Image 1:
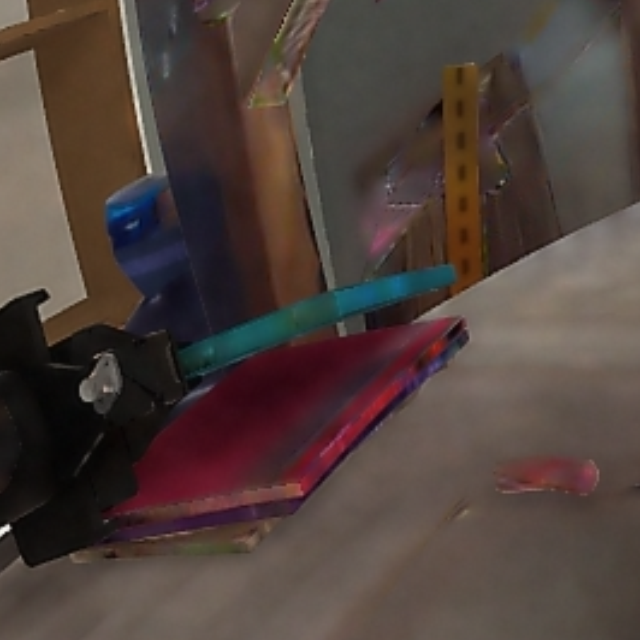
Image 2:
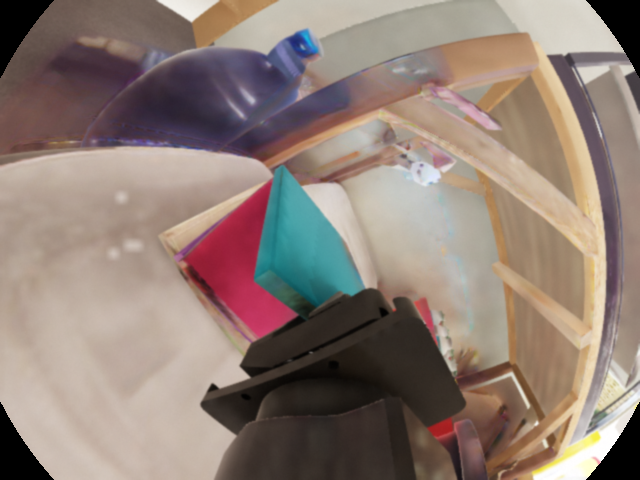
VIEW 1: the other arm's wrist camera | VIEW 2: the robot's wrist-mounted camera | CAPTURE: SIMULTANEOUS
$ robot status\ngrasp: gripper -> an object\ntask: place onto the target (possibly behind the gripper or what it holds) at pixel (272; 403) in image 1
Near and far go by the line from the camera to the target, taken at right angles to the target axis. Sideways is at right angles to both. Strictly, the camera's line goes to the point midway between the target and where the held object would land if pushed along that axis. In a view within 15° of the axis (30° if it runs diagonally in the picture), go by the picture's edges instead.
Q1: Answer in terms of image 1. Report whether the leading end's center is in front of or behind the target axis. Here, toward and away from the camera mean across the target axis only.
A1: In front

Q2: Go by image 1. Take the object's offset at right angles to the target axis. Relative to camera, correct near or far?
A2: Far

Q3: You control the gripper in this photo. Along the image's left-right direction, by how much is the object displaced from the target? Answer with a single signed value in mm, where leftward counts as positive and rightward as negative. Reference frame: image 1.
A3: -3.9 mm

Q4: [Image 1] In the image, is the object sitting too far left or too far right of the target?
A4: Right

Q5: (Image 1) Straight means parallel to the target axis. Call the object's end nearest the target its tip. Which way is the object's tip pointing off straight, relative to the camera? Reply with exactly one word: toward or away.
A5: toward

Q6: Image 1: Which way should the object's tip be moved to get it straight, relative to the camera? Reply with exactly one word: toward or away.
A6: away
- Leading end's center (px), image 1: (264, 348)
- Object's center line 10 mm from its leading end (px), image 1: (259, 331)
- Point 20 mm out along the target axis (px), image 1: (262, 370)
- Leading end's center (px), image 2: (320, 256)
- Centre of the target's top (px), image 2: (288, 256)
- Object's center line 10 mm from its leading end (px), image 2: (328, 250)
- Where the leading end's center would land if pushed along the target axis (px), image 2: (291, 265)
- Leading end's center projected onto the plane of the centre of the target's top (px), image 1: (279, 405)

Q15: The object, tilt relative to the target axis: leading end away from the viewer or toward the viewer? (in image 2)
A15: Toward
